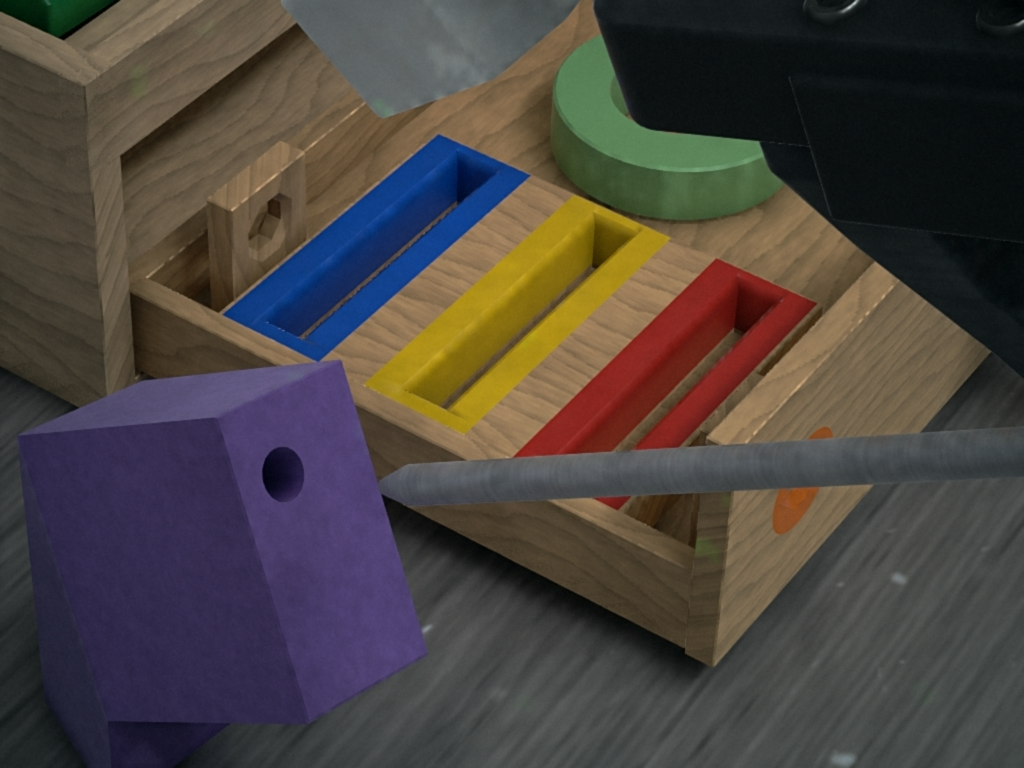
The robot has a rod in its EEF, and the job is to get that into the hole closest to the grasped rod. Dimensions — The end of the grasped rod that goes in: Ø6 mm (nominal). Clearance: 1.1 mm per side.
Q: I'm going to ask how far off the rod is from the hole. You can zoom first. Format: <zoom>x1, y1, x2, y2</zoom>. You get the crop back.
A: <zoom>230, 300, 570, 640</zoom>
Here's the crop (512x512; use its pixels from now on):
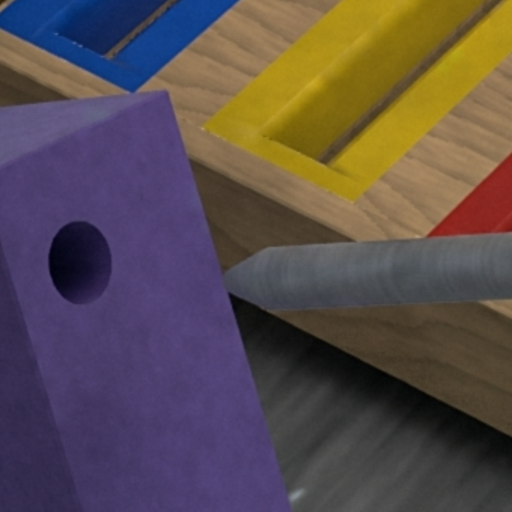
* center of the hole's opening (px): [80, 262]
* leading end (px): [228, 281]
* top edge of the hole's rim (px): [77, 220]
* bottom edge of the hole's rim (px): [83, 305]
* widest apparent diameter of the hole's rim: 84 px
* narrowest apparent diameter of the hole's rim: 63 px
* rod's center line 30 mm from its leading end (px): [456, 268]
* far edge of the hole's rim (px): [111, 260]
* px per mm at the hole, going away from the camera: 7.7
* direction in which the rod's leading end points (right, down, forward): [-0.72, 0.06, 0.69]
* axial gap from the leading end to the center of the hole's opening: 18.8 mm
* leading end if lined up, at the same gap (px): [211, 253]
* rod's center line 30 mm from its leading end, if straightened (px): [455, 266]
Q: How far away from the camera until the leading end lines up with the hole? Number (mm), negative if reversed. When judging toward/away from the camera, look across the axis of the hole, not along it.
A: -2.0
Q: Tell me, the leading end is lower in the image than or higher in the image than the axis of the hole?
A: lower
